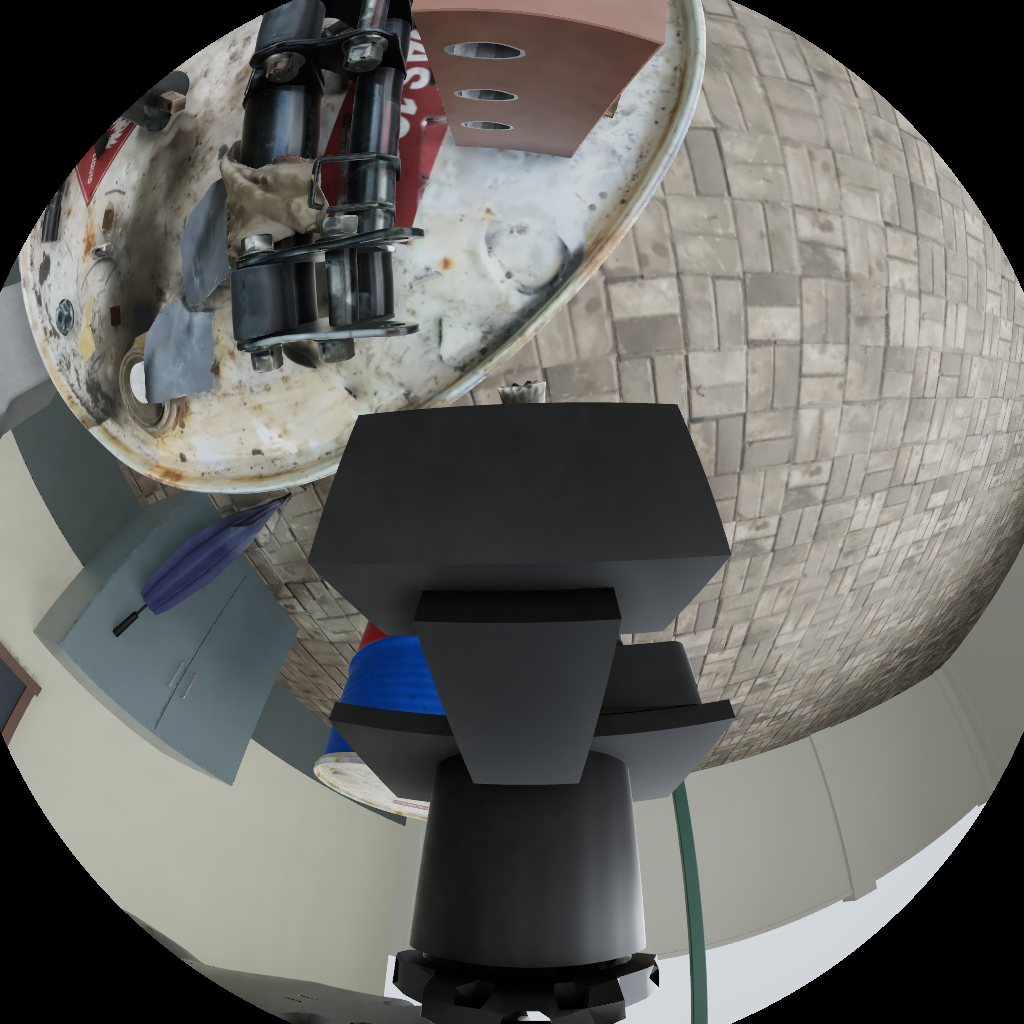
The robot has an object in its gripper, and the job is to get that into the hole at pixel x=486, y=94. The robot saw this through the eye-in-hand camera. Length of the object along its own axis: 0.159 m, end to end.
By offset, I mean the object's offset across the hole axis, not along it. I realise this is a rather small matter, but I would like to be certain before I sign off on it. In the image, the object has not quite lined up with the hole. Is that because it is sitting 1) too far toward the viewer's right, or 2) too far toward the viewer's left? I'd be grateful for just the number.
1
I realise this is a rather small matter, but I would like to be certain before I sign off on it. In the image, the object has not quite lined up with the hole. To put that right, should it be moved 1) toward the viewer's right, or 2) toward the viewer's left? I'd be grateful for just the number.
2
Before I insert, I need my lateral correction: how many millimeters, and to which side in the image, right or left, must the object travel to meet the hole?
23.2 mm, left
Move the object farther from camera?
Yes
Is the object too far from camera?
No
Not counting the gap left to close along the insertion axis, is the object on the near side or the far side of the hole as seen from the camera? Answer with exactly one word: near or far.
near
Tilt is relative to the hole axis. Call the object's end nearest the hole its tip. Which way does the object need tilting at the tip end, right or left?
Right
